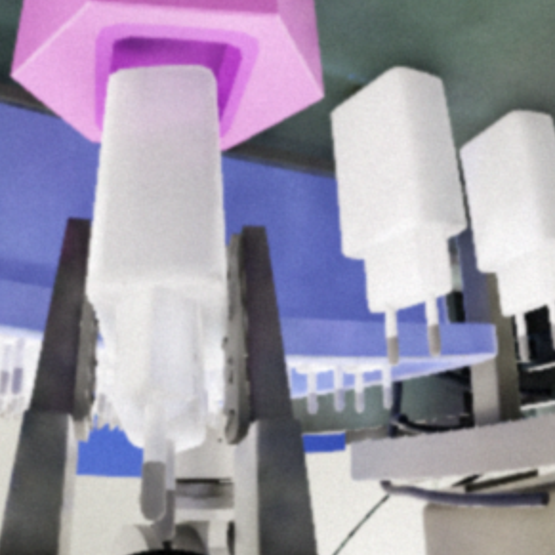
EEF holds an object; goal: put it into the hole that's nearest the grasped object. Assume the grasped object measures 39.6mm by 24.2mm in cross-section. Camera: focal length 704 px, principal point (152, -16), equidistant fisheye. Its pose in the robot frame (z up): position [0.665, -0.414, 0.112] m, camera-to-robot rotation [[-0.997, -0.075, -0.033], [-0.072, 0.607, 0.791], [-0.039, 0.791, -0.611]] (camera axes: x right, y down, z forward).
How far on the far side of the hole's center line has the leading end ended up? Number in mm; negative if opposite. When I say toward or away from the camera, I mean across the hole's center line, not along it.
5.7
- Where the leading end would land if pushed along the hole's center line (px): (168, 101)
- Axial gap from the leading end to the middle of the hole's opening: 6.4 mm
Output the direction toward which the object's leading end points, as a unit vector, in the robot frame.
[-0.01, 0.30, -0.95]
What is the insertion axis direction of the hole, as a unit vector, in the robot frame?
[0.00, 0.00, -1.00]
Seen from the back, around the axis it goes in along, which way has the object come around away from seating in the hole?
Counterclockwise
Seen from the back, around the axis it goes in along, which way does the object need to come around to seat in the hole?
Clockwise
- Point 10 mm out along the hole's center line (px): (168, 128)
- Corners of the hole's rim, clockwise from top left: (110, 34), (247, 43), (216, 134), (106, 126)
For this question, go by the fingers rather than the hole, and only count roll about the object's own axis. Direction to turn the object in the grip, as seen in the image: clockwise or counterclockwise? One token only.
clockwise
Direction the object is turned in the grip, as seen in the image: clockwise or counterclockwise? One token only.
counterclockwise
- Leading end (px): (167, 125)
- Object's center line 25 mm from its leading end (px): (165, 209)
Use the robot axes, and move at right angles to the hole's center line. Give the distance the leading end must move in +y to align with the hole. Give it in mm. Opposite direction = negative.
-5.7
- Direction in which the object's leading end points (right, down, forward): [0.03, -0.57, 0.82]
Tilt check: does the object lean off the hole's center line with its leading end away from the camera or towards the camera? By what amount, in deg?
18° away
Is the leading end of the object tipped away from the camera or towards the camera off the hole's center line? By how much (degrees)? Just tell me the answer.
18° away
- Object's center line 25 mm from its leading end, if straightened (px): (163, 225)
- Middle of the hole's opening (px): (169, 90)
